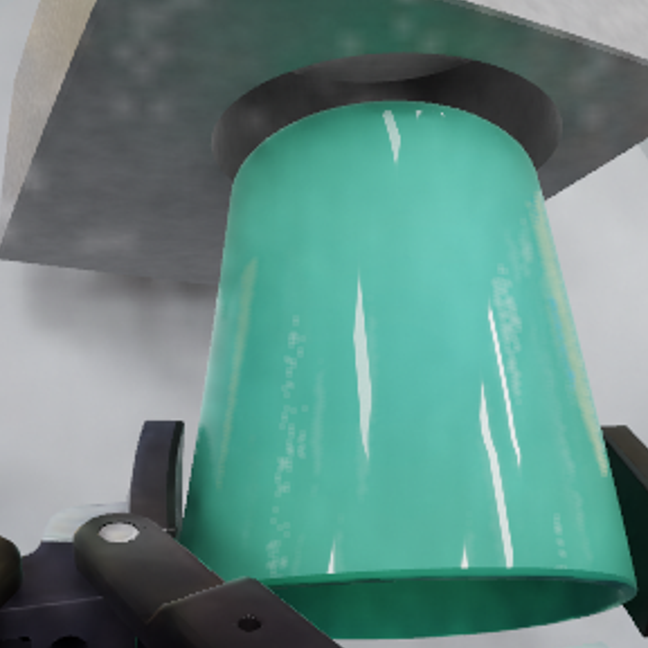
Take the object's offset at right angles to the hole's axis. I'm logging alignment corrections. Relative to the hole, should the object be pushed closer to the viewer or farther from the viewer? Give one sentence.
It should be pushed closer to the viewer.
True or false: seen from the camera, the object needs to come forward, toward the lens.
True
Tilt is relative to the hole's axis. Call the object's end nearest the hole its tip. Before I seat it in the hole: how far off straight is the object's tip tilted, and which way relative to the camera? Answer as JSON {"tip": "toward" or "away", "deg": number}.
{"tip": "away", "deg": 8}
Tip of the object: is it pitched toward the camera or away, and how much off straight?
Away, 8°
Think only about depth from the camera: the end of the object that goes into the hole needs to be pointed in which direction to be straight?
Toward the camera
